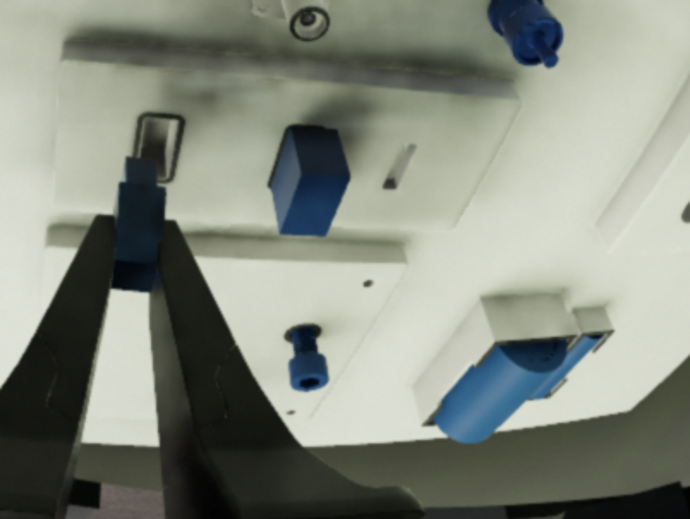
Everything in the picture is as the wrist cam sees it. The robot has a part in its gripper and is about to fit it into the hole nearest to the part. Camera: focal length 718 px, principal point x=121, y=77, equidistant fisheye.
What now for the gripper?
Twist the part 3° anticlockwise, as seen from its back end. Shift the part 5.2 mm to the right and 2.3 mm away from the viewer. Then push it straight in.
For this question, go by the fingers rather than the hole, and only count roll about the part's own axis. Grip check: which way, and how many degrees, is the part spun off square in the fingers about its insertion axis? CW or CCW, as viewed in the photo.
CW 3°
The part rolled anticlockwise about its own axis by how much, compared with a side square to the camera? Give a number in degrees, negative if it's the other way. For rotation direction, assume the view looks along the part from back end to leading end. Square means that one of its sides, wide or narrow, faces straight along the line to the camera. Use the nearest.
-9
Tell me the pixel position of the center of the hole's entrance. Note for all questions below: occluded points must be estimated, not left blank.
x=156, y=149
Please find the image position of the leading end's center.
x=134, y=187
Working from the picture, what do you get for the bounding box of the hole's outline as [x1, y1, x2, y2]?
[136, 118, 177, 178]
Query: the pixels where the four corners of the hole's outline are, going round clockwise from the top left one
x=145, y=118, x=177, y=120, x=166, y=178, x=136, y=176
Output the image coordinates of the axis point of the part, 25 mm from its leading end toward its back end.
x=134, y=274
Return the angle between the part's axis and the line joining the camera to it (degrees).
45°
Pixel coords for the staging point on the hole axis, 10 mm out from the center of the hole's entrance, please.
x=157, y=179
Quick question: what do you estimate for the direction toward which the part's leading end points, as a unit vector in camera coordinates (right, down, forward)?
[0.01, -0.59, 0.81]
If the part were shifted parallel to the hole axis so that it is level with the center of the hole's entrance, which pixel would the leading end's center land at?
x=134, y=143
